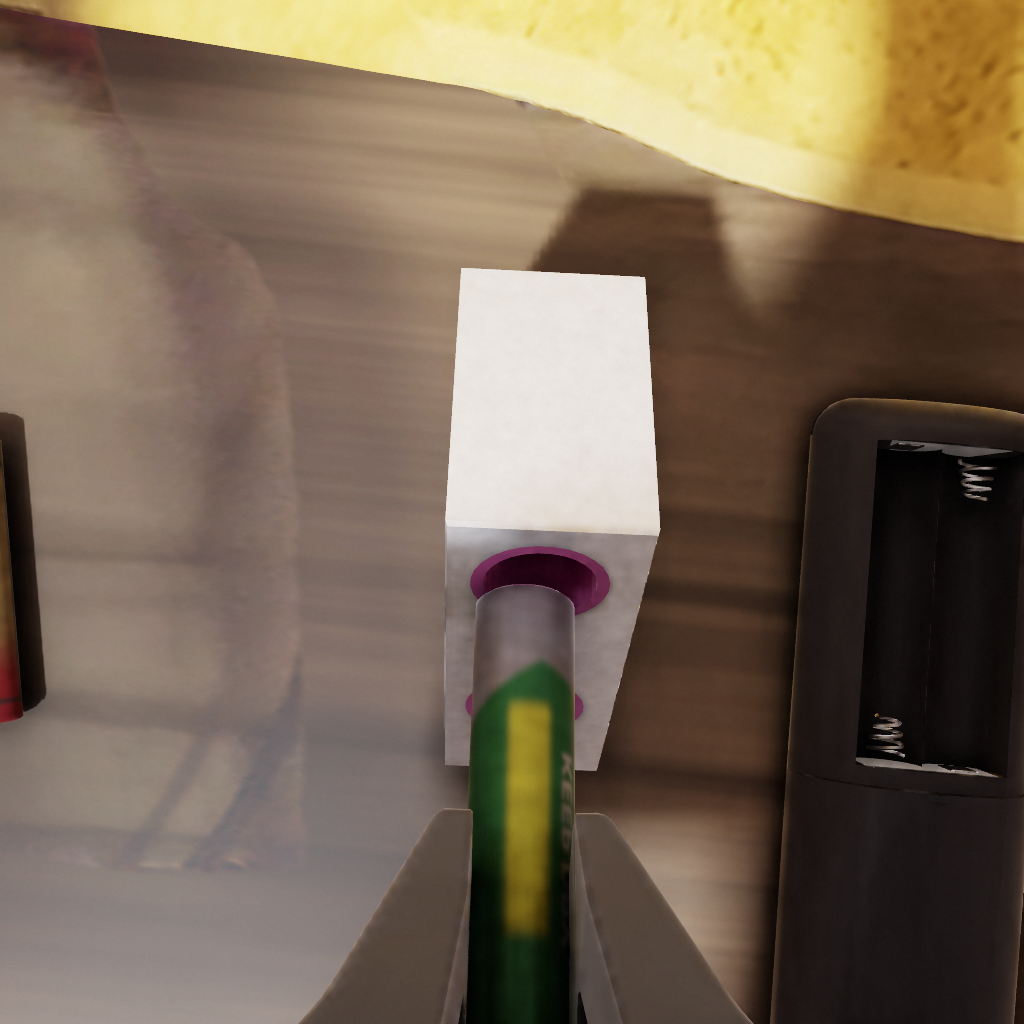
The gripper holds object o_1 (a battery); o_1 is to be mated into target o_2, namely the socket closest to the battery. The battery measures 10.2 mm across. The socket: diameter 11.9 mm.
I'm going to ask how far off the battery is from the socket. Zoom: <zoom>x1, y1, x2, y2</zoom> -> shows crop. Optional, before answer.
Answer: <zoom>270, 414, 880, 1024</zoom>
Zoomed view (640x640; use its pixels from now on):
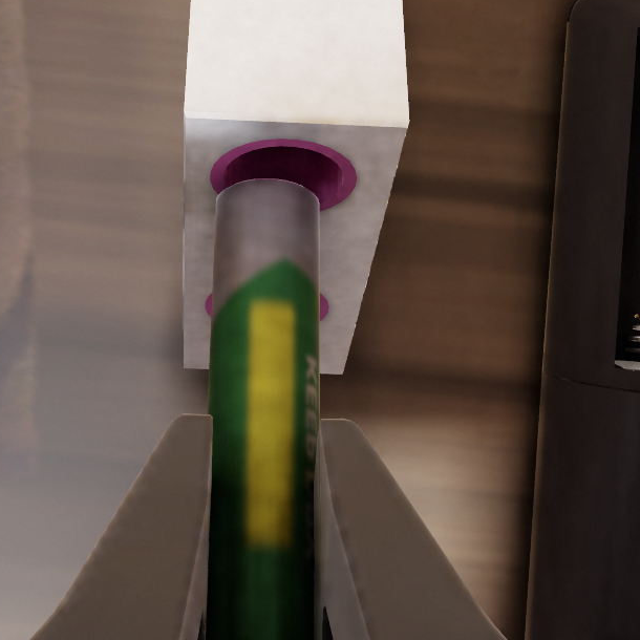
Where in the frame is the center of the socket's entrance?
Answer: (283, 179)
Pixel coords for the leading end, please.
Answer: (267, 197)
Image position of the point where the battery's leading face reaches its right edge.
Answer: (319, 198)
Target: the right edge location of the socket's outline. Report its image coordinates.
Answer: (343, 180)
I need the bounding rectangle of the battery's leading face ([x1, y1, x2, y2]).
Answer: [216, 174, 319, 219]
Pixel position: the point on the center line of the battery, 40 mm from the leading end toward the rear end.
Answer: (259, 627)
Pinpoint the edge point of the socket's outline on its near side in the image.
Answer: (284, 146)
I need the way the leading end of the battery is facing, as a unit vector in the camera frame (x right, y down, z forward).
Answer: [0.02, -0.87, 0.50]
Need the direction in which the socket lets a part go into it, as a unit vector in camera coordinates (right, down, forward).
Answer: [0.02, -0.82, 0.58]
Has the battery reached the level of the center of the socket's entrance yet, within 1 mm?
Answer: yes
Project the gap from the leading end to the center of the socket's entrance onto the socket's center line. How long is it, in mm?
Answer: 0.8 mm
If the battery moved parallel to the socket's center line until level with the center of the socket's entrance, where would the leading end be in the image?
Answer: (267, 191)
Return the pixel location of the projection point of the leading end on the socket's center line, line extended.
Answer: (283, 186)
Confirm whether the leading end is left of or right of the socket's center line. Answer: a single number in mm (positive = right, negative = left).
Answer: -1.5
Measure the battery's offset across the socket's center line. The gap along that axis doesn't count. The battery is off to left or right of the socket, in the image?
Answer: Left
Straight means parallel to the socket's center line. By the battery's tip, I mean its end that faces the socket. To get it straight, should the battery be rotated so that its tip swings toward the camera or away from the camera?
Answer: Away from the camera
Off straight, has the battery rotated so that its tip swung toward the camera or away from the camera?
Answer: Toward the camera
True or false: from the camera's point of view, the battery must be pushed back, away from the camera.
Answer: False
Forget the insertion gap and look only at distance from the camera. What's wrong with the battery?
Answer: Too far from the camera.
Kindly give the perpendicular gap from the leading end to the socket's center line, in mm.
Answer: 2.8 mm
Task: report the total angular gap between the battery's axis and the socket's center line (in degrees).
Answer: 5.2 deg
